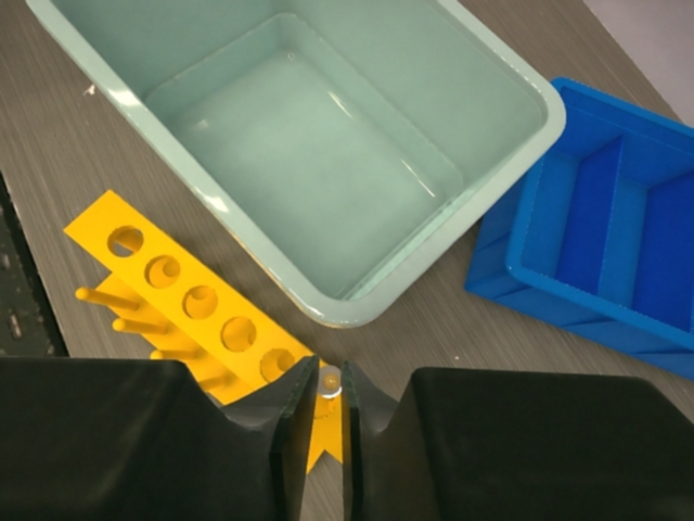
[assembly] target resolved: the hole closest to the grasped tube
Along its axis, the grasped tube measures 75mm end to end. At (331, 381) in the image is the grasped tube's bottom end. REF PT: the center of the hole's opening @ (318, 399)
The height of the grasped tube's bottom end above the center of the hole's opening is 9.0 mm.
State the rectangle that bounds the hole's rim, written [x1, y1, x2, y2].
[300, 380, 335, 418]

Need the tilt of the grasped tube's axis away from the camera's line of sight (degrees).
1°

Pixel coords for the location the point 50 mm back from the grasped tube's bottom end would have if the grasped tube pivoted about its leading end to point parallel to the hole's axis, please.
(338, 391)

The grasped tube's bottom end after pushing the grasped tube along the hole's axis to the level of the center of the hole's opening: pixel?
(330, 380)

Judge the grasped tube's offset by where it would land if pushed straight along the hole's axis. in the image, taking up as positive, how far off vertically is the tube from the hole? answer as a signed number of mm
+11 mm

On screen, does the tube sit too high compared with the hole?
Yes

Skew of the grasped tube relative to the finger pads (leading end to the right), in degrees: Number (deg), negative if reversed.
0

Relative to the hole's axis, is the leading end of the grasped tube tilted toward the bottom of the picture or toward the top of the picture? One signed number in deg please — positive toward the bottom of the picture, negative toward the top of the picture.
5

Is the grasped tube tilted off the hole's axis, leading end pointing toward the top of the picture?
No

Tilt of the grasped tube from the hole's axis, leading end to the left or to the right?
Right

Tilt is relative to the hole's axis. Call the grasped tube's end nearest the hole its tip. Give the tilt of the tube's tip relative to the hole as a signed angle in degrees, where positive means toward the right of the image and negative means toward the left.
+4°
